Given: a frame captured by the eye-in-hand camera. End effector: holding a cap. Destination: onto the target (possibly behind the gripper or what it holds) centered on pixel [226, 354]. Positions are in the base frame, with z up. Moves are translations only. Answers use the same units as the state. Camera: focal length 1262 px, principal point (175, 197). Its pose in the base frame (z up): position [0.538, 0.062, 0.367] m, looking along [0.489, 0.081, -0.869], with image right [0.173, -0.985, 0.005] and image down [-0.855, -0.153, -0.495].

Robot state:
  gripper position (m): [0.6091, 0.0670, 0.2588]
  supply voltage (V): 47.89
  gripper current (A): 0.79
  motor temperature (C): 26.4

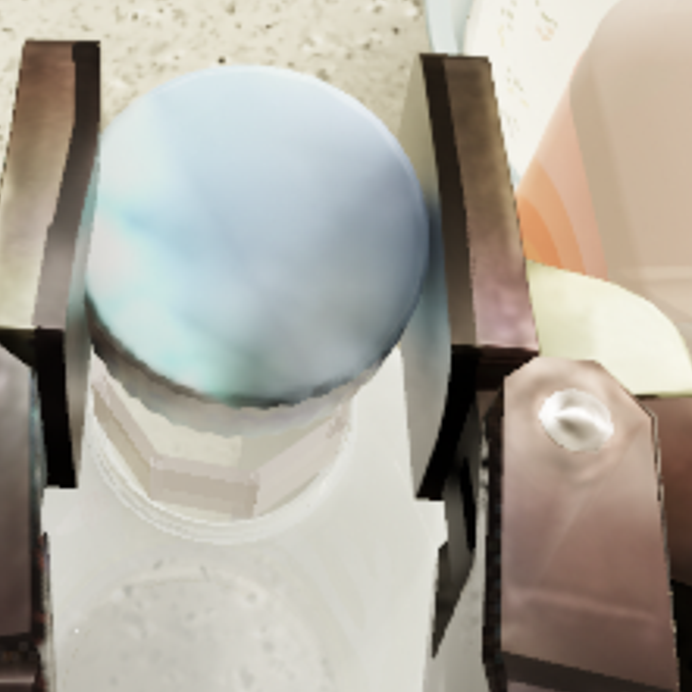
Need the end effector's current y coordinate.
0.0670

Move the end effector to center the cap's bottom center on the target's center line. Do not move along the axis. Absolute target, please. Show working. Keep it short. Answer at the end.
Now at [0.6091, 0.0670, 0.2588]
Move by [-0.0064, 0.0001, 0.0000]
x: 0.6091 - 0.0064 = 0.6027
y: 0.0670 + 0.0001 = 0.0671
z: 0.2588 + 0.0000 = 0.2588
=> [0.6027, 0.0671, 0.2588]
